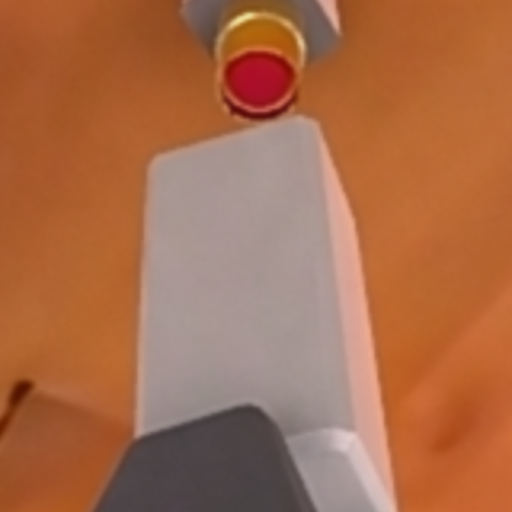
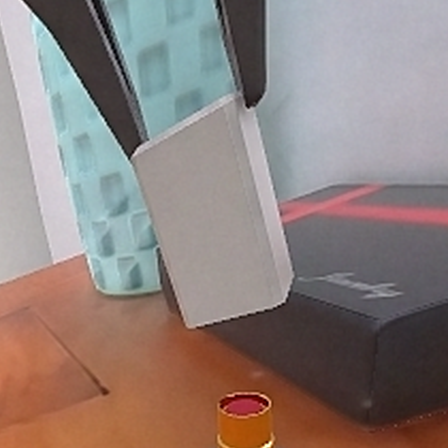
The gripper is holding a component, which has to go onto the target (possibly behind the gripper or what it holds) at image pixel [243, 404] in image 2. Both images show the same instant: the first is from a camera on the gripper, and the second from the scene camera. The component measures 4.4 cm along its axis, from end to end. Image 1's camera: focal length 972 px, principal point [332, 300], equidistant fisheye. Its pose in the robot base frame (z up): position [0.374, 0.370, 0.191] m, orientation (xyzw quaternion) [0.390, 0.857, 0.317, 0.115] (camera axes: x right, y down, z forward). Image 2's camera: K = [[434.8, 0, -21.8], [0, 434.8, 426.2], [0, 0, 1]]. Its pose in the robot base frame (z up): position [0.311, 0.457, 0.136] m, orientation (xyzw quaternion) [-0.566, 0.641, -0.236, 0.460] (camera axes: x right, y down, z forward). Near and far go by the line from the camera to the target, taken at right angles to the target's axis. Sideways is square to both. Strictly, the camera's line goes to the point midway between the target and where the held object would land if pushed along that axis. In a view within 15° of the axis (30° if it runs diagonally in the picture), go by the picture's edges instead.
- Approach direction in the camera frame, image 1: [-0.05, -0.63, 0.77]

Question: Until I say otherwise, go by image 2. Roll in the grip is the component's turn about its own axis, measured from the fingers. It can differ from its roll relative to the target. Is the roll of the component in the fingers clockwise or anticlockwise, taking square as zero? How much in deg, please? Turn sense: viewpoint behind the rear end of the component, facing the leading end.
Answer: Clockwise, 13 deg
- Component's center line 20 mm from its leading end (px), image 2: [217, 224]
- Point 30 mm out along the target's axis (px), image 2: [238, 304]
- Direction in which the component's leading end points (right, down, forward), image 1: [-0.09, -0.77, 0.64]

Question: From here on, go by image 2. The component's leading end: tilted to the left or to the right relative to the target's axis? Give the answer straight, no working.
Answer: Right

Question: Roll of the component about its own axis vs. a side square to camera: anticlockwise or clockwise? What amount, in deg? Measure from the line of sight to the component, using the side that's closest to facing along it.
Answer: Clockwise, 14 deg
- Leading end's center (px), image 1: [254, 196]
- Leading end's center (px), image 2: [239, 301]
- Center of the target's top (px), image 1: [259, 86]
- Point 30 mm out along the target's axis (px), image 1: [256, 193]
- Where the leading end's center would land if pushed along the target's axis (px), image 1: [258, 86]
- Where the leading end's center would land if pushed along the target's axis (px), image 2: [243, 404]
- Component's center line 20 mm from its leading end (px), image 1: [261, 321]
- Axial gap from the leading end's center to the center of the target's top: 30.8 mm
